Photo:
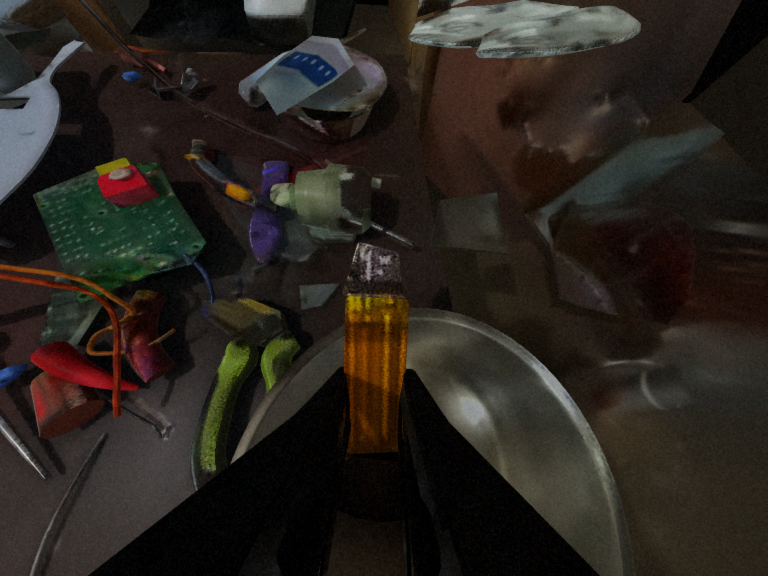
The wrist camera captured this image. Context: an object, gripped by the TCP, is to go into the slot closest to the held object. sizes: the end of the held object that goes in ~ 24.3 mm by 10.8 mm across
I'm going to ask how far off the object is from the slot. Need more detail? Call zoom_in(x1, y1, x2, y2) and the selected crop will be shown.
zoom_in(210, 230, 510, 530)
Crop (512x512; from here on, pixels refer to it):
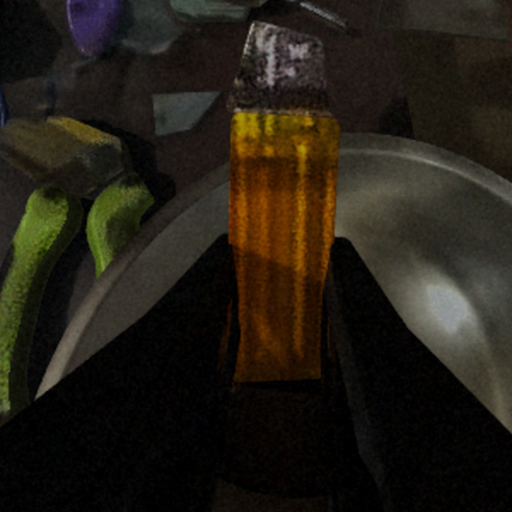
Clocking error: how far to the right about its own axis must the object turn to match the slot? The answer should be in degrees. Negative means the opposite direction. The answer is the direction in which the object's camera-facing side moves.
-7
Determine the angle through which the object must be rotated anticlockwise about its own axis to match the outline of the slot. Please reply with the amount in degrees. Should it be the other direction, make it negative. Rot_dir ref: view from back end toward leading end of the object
-7
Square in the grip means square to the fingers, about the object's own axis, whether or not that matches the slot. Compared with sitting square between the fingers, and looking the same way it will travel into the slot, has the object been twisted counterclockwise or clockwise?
counterclockwise
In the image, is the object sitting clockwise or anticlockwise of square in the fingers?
anticlockwise
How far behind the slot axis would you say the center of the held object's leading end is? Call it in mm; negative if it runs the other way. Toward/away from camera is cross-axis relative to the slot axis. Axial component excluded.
-4.5
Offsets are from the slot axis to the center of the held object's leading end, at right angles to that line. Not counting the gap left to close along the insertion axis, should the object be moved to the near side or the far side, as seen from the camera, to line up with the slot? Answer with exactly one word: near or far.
far
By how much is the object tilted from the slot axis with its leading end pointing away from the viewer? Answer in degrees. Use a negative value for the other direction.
3
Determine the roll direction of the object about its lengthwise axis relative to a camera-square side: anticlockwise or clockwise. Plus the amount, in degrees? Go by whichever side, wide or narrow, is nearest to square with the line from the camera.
Anticlockwise, 4 degrees
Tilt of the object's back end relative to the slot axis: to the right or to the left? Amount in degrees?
0 degrees
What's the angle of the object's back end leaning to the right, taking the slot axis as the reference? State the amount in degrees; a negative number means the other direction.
0
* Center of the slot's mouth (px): (289, 371)
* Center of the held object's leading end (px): (273, 365)
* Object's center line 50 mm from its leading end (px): (288, 167)
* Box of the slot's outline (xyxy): [233, 348, 343, 397]
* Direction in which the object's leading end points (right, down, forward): [-0.08, 0.99, 0.11]
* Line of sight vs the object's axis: 50 degrees
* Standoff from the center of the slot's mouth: 4.7 mm
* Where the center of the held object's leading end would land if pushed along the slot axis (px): (272, 383)
